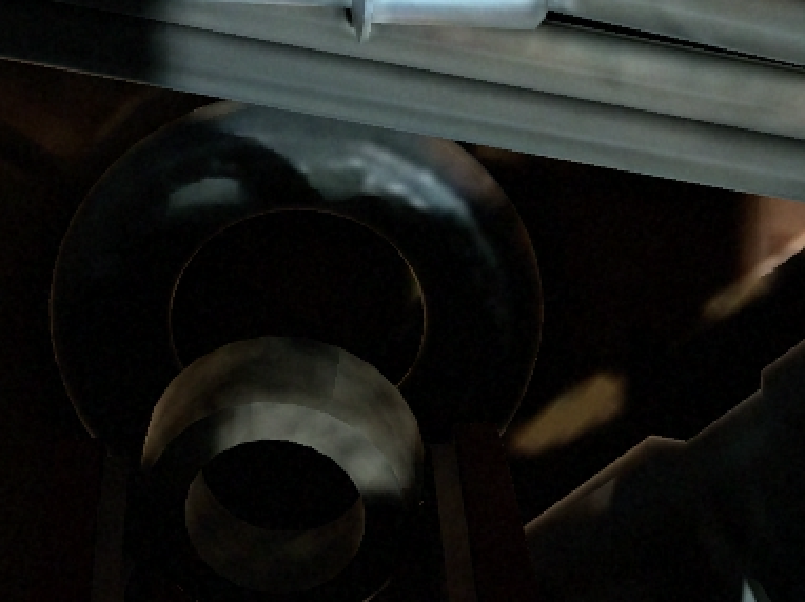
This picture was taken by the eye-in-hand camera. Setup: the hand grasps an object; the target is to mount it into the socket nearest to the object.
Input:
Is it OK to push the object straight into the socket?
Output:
Not yet. Swing the object's back end 5 deg right, pivoting on its leading end. Shift the object 7.0 mm away from the camera. Then guide it straight in.

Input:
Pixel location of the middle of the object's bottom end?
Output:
(284, 460)

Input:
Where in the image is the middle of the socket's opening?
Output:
(298, 344)

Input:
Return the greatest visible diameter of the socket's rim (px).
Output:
322

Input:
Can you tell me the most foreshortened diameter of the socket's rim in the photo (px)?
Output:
283

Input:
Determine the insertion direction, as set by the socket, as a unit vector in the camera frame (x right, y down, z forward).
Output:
[-0.04, -0.39, 0.92]

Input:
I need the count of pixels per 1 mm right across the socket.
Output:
9.7

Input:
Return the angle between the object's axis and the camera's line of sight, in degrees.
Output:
32

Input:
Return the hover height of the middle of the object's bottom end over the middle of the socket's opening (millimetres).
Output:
32.6

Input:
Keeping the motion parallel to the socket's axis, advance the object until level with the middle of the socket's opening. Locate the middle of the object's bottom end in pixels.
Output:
(287, 283)

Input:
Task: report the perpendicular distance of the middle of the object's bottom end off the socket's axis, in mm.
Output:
7.1
